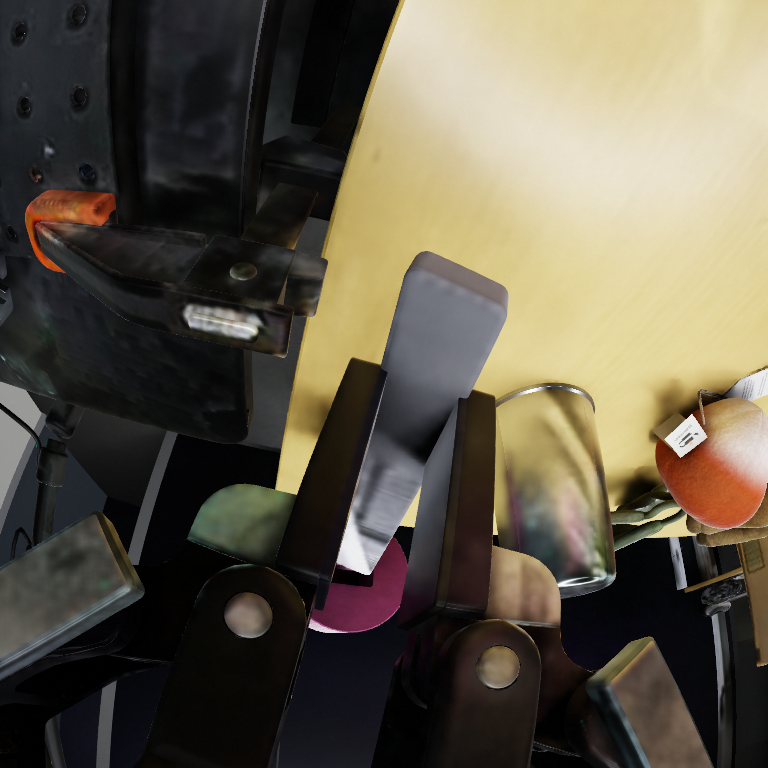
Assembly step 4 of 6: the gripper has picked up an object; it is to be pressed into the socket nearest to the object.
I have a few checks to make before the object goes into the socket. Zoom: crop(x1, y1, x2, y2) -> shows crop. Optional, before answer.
crop(300, 510, 440, 650)
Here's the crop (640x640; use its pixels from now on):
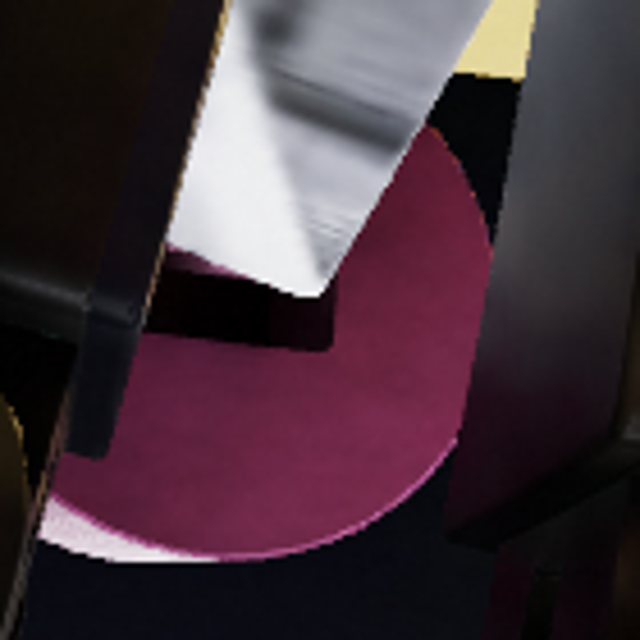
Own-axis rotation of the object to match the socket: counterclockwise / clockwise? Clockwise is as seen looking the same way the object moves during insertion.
Counterclockwise
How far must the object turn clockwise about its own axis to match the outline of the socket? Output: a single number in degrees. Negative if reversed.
-16
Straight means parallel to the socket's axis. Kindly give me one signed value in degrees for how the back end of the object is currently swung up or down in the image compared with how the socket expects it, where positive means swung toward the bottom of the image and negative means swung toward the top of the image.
-6°
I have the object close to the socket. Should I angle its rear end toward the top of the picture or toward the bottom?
Bottom
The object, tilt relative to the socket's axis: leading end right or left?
Right
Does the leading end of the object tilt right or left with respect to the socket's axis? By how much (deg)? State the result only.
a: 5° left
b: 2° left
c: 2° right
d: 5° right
d
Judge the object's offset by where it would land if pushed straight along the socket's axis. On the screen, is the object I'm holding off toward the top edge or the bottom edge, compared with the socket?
top
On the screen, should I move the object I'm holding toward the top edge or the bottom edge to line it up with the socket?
bottom
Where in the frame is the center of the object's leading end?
[245, 233]
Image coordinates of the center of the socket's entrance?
[227, 281]
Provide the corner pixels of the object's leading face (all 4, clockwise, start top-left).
[176, 162], [344, 226], [315, 305], [144, 239]
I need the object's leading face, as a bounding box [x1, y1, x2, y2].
[144, 162, 344, 305]
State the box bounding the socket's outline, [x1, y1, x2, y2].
[109, 206, 340, 354]
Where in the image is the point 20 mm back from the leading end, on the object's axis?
[277, 158]
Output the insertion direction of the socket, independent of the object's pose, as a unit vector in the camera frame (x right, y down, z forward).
[-0.28, 0.58, 0.76]
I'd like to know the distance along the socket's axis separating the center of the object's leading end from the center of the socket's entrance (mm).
1.0
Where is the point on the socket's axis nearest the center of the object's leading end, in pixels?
[230, 279]
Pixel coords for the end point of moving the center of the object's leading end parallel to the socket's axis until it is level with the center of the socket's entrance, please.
[242, 235]
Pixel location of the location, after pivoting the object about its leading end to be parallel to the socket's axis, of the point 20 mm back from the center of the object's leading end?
[301, 185]
